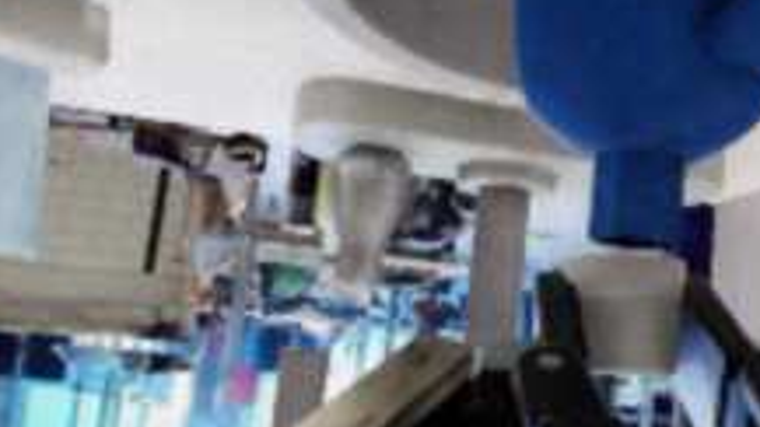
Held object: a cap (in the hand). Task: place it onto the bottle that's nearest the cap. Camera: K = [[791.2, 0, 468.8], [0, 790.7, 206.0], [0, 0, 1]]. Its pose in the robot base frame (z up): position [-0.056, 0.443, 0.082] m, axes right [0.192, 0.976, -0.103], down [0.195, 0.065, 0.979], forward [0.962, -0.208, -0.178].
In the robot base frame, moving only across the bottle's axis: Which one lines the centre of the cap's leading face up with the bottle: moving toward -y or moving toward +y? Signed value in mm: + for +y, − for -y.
2
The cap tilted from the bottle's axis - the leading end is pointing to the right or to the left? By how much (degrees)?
left, 4.3 degrees
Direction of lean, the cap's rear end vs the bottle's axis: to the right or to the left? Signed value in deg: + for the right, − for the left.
4.3
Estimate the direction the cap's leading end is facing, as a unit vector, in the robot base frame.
[0.00, -0.07, -1.00]
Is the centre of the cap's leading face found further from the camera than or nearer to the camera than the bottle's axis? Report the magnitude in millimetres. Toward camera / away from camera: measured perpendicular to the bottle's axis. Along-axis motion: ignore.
Hard to tell from this view: probably between 16 mm nearer and 5 mm further. I'd look again from closer, or from another side.
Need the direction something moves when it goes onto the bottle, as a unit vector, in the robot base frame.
[0.00, 0.00, -1.00]
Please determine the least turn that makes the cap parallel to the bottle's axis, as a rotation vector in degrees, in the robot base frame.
[4, 0, 0]
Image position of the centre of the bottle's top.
[633, 243]
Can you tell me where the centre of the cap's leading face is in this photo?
[622, 262]
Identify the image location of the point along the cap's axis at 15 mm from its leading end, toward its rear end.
[622, 334]
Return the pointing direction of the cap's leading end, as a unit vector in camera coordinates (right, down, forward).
[0.03, -0.98, 0.19]
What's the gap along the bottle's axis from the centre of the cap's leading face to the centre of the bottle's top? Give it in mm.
4 mm
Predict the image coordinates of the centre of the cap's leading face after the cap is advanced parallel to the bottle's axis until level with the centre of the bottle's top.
[623, 241]
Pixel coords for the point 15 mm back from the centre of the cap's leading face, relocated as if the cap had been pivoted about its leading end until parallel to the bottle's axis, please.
[617, 334]
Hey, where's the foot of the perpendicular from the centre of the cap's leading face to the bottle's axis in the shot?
[632, 263]
